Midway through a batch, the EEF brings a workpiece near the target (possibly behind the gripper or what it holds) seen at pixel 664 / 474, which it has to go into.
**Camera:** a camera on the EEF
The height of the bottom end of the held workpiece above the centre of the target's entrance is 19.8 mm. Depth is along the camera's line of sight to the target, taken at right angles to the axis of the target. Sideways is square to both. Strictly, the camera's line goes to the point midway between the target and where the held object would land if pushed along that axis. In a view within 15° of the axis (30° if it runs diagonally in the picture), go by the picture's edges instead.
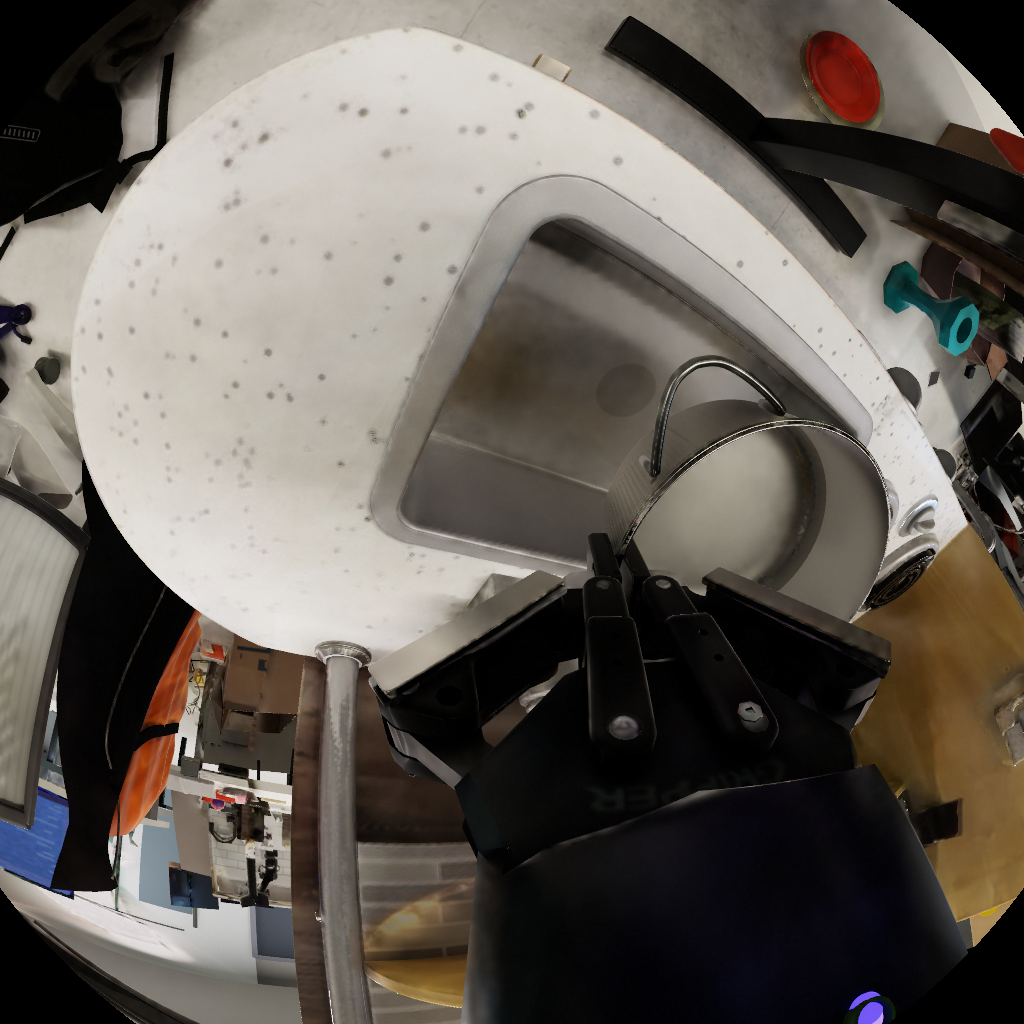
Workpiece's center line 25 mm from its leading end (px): (733, 536)
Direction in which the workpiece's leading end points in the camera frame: [0.03, -0.44, 0.90]

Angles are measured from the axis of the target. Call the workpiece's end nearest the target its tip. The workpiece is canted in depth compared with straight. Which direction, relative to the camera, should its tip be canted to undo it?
Toward the camera

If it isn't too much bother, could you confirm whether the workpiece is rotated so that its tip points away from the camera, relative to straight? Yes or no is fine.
Yes
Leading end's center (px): (713, 512)
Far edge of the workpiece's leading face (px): (747, 578)
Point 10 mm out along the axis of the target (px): (671, 488)
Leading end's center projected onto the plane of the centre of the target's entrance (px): (698, 484)
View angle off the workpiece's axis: 35 deg

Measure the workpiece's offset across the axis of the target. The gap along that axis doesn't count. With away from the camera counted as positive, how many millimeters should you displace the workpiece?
-20.9 mm

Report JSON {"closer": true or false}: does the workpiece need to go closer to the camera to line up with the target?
{"closer": true}
